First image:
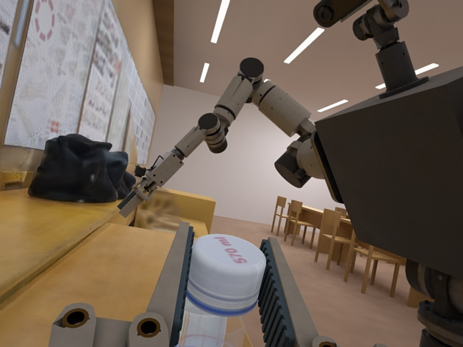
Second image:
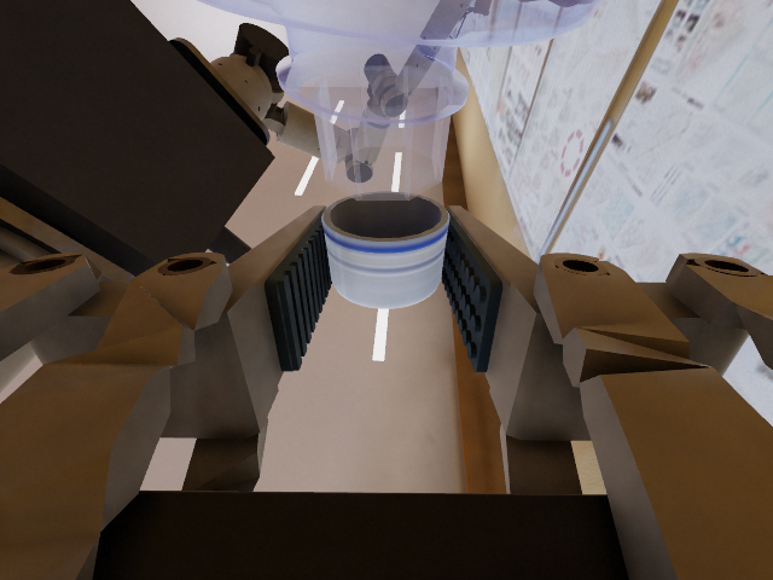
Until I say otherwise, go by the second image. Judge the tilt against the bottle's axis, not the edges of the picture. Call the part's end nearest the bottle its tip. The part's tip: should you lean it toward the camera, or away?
toward
